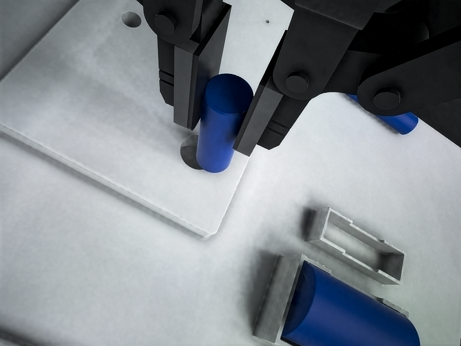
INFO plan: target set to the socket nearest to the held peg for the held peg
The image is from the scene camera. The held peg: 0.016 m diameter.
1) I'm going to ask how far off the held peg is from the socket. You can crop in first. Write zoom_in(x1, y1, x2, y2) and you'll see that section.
zoom_in(140, 60, 300, 220)
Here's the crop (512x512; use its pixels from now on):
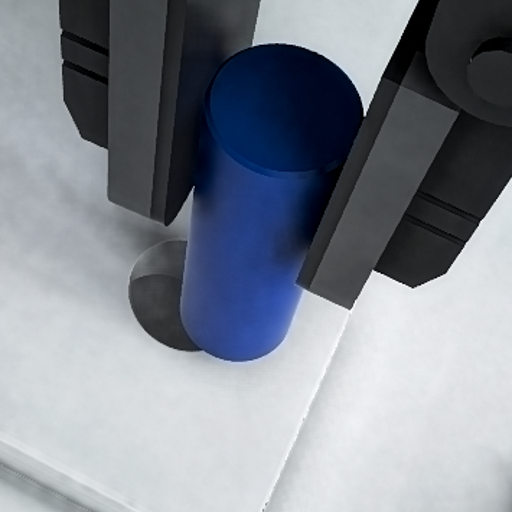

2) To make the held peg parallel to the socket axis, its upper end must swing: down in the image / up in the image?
Down

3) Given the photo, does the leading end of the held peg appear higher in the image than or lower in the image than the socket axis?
Lower

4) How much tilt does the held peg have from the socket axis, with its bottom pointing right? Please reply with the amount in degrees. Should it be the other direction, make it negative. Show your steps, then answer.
Bottom at [236, 310]
30 mm back along its center line: [262, 204]
If it were straight, that would be at [317, 226]
The difference has a component of 53.8 px left
At about 8.13 px/mm, that's 53.8 / 8.13 = 6.6 mm
Its upper end leans asin(6.6 / 30) = 13° that way, so its bottom points right
So: 13
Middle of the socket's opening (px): [186, 294]
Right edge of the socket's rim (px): [242, 302]
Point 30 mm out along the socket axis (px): [256, 207]
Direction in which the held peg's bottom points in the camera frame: [-0.15, 0.37, 0.92]
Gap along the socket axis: 3.0 mm
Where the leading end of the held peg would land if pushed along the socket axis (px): [229, 317]
